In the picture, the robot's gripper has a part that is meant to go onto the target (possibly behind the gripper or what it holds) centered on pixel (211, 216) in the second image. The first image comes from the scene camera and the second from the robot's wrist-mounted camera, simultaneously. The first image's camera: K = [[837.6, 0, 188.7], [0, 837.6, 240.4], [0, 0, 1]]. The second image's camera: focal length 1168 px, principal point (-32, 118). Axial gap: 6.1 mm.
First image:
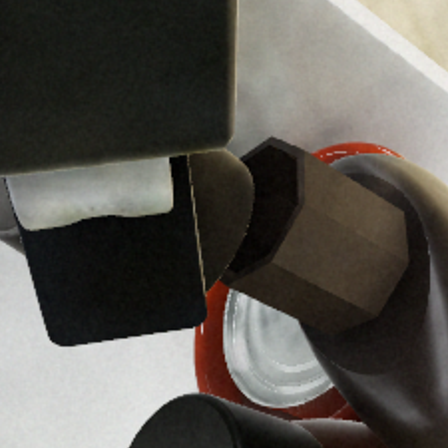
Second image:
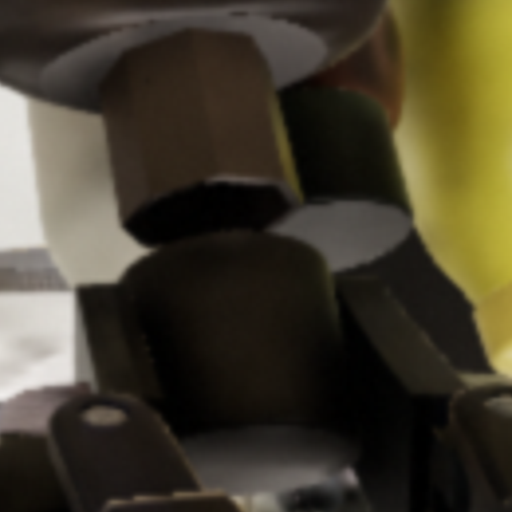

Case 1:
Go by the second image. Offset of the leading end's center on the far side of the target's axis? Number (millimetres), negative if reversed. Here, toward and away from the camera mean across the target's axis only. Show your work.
The second image: leading end at (220, 281), target at (211, 216)
The first image: leading end at (182, 240), target at (249, 208)
Let g be the gap along the axis, d the offset away from the second image's camera, and s the offset to the right in the second image
s ≈ -0.5 mm
In the second image it looks 9.3 mm out along the axis: 0.92 g + 0.39 d = 9.3
In the first image it looks 9.1 mm across the axis (down is positive): 0.97 d + 0.26 s = 9.1
Solving: g = 6.1 mm, d = 9.5 mm
So: 9.5
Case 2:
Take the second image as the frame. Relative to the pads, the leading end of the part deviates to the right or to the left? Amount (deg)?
0 degrees
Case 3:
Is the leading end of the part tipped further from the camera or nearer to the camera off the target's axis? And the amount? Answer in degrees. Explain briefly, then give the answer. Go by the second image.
If it were straight, the part would be seen about 70° from end-on
It's seen about 64° from end-on
Its tail end leans 70 - 64 = 6° nearer to the camera, so its leading end points further from the camera
So: 6 degrees further
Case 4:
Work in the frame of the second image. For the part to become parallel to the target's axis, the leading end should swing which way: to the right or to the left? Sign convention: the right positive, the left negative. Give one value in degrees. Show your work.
Leading end at (220, 281)
20 mm back along its center line: (240, 416)
If it were straight, that would be at (248, 421)
The difference has a component of 7.2 px to the left
At about 7.59 px/mm, that's 7.2 / 7.59 = 0.9 mm
Its tail end leans asin(0.9 / 20) = 3° that way, so its leading end points to the right
So: -3
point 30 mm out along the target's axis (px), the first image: (87, 121)
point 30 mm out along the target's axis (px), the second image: (254, 433)
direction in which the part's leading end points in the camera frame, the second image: [-0.01, -0.82, 0.58]
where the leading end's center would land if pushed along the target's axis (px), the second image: (212, 242)
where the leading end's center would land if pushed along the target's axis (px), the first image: (212, 254)
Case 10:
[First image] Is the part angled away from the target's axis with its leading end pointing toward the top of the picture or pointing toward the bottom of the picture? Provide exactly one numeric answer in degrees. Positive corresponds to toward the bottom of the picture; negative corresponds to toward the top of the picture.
7
